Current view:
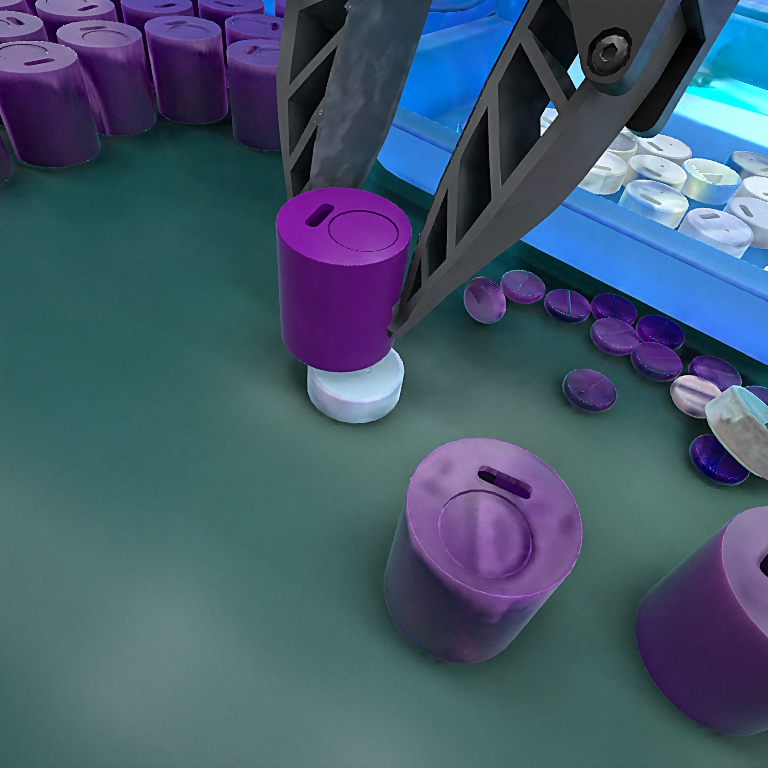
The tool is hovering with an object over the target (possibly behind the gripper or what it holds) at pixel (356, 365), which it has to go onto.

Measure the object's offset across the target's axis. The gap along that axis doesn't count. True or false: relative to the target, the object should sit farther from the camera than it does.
False
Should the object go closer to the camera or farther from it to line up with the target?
Closer
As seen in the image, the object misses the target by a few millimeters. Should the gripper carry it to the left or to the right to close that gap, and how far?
To the right, 5 mm
